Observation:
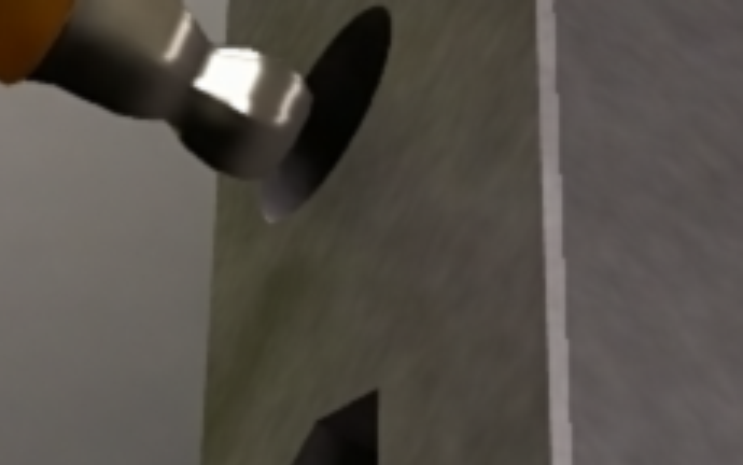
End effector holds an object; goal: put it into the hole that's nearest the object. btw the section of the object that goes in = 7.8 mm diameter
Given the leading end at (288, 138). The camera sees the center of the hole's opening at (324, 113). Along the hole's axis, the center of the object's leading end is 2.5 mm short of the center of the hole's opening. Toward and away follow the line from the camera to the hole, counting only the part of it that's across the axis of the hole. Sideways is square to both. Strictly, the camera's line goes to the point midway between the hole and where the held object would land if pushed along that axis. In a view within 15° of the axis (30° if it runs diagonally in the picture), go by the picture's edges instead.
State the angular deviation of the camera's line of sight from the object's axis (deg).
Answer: 78 degrees
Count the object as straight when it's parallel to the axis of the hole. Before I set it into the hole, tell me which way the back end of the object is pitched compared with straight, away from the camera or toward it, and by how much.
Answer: Away from the camera by 5°
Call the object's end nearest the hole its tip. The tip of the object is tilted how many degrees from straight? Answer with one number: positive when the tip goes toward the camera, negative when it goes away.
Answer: +5°
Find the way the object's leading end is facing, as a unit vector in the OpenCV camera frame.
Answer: [0.87, 0.44, 0.20]
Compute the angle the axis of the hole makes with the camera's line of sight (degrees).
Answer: 72 degrees
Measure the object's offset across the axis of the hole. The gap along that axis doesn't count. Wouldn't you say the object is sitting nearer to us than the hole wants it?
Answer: Yes
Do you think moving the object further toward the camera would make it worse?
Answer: Yes
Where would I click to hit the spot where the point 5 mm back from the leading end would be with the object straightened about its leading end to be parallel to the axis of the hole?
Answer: (186, 83)
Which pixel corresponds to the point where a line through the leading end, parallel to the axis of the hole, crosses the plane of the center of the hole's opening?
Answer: (337, 164)
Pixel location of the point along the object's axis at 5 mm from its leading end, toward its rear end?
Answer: (185, 79)
